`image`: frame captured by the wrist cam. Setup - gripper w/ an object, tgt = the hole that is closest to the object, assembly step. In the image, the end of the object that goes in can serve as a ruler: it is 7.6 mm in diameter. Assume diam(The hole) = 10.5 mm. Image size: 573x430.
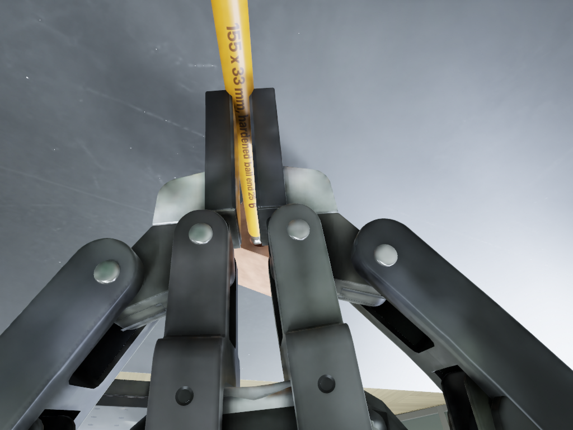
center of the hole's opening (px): (260, 238)
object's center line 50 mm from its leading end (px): (251, 186)
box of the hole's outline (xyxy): [249, 230, 270, 246]
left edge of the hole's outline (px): (249, 239)
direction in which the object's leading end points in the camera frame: [-0.02, 0.46, 0.89]
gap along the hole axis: 3.3 mm
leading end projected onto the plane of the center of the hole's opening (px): (257, 244)
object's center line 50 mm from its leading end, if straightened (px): (248, 161)
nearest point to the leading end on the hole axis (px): (259, 234)
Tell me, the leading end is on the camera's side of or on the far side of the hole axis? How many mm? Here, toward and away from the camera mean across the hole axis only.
camera's side, 3.3 mm
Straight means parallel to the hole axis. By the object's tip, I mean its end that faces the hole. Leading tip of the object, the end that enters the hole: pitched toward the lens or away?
Away
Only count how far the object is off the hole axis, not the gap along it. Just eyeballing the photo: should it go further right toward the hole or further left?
It should go further right.
